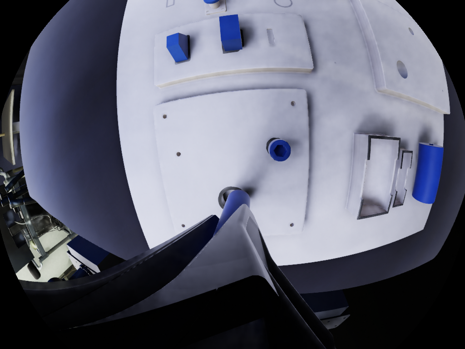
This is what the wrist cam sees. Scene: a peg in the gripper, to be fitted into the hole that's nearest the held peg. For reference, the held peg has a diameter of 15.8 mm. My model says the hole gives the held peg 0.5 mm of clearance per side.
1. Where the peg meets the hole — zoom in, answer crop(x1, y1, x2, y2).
crop(190, 140, 290, 240)
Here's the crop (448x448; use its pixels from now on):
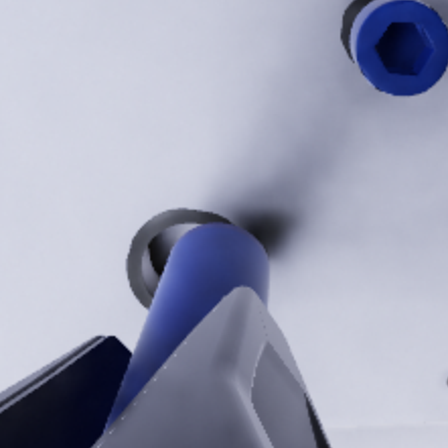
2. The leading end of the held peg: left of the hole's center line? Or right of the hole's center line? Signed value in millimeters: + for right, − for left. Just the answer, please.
4.1
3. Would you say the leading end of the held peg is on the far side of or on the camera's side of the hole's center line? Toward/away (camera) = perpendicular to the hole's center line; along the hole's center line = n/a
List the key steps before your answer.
Leading end at [219, 269], hole at [191, 271]
Gap along the axis ≈ 6.5 mm
Pushed straight in, it lands at [222, 252]
Its miss has a component of 25.8 px towards the camera
Scale that way ≈ 5.54 px/mm
Offset = 25.8 / 5.54 = 4.7 mm
Answer: Camera's side
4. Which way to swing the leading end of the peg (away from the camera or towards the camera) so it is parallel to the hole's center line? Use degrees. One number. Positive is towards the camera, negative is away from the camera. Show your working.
If it were straight, the peg would be seen about 25° from end-on
It's seen about 26° from end-on
Its rear end leans 26 - 25 = 1° away from the camera, so its leading end points towards the camera
Answer: -1
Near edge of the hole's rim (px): [202, 224]
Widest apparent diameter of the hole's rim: 104 px
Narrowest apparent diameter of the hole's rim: 93 px
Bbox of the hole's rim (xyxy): [140, 223, 243, 317]
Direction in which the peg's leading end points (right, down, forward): [0.13, -0.28, 0.95]
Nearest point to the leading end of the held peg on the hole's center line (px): [187, 289]
